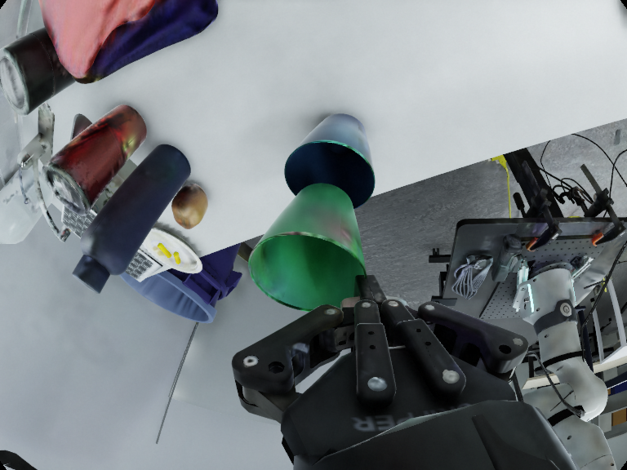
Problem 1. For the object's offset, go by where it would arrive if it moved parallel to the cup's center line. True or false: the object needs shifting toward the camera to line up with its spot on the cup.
True

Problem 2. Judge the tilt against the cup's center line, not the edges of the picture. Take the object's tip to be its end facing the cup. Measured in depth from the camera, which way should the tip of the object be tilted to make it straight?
Toward the camera

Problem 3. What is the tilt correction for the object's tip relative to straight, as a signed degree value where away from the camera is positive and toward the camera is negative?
-11°

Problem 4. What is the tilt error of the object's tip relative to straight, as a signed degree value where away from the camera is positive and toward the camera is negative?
+11°
